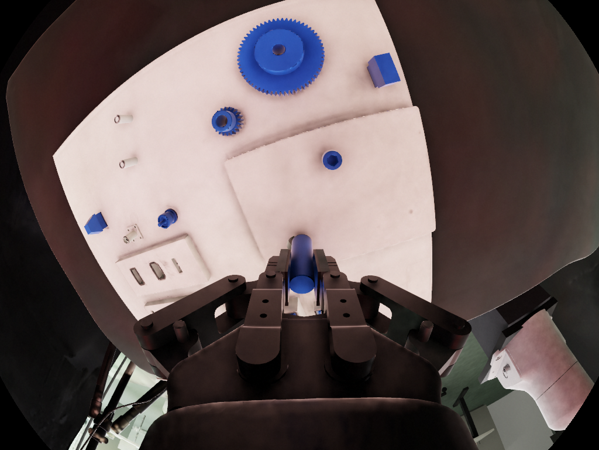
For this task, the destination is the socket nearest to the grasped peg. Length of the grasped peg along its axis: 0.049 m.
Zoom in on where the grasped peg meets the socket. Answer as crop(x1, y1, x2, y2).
crop(260, 210, 360, 310)
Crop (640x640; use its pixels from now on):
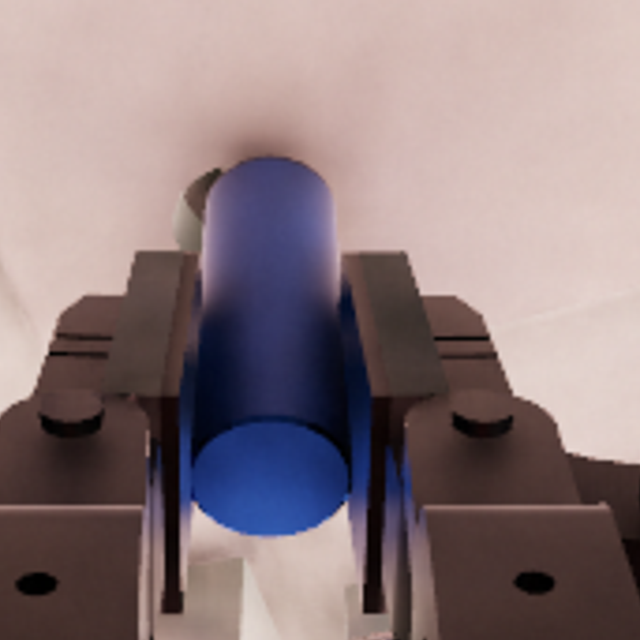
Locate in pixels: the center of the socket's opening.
[241, 226]
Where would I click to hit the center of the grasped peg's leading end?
[270, 210]
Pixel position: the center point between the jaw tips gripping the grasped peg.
[271, 362]
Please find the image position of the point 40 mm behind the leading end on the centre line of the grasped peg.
[270, 419]
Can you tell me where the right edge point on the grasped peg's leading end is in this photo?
[335, 212]
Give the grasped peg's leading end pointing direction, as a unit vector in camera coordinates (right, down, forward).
[0.01, -0.46, 0.89]
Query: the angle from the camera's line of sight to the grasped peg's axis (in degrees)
31.6°
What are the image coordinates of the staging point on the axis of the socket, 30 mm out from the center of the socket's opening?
[234, 359]
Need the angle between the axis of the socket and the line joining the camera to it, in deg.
28.4°
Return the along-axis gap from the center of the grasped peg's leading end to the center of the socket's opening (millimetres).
2.3 mm
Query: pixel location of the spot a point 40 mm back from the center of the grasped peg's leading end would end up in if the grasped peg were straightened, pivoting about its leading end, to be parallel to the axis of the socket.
[267, 397]
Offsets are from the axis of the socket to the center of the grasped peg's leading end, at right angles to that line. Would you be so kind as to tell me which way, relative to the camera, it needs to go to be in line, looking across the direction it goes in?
Away from the camera
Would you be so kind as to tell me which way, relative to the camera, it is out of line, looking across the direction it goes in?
Toward the camera
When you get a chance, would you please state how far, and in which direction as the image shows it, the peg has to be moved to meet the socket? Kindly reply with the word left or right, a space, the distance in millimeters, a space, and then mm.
left 3.5 mm
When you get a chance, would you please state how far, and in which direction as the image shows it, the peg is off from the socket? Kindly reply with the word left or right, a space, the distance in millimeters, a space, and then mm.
right 3.5 mm
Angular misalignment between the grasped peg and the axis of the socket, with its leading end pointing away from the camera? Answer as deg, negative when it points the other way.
-3.9
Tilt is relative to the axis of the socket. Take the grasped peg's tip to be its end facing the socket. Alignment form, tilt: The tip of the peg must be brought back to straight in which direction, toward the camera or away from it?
The tip must be brought back 3.9° away from the camera.
